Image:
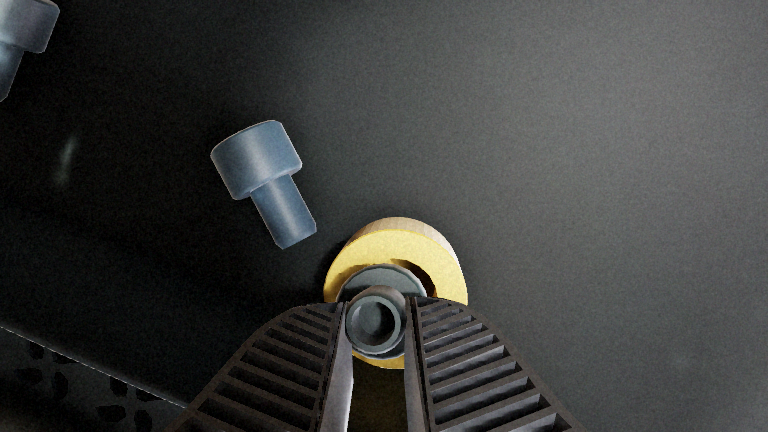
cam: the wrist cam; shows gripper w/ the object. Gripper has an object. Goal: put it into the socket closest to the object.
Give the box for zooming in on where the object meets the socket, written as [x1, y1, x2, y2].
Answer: [270, 202, 500, 432]
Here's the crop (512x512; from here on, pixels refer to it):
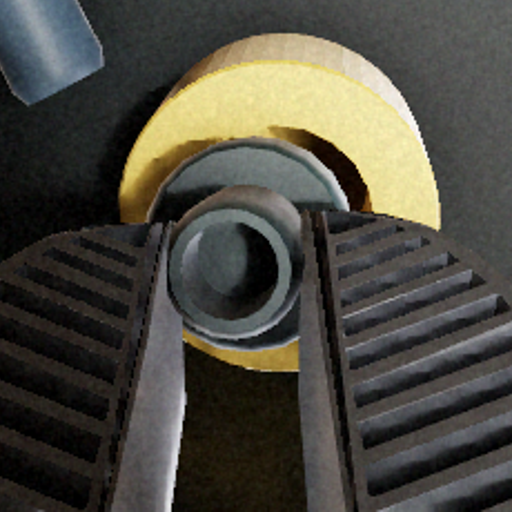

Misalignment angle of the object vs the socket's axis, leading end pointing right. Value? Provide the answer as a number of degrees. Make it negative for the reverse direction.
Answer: 3

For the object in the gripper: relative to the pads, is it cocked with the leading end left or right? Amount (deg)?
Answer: right, 3°

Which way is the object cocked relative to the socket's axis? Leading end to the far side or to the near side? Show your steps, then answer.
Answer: Leading end at (257, 231)
30 mm back along its center line: (230, 268)
If it were straight, that would be at (234, 340)
The difference has a component of 66.8 px to the near side
At about 11.66 px/mm, that's 66.8 / 11.66 = 5.7 mm
Its back end leans asin(5.7 / 30) = 11° that way, so its leading end points to the far side
So: far side

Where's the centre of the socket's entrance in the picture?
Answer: (277, 220)

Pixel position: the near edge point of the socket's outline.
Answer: (293, 126)

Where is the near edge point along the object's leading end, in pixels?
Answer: (275, 137)

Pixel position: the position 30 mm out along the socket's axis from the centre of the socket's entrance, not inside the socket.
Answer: (261, 322)

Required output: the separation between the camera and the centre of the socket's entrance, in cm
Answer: 13.3 cm

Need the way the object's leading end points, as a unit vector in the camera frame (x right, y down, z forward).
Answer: [0.07, 0.06, 1.00]

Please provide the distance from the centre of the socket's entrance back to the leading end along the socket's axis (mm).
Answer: 3.6 mm

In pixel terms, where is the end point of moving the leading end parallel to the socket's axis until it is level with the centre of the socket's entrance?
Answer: (259, 221)
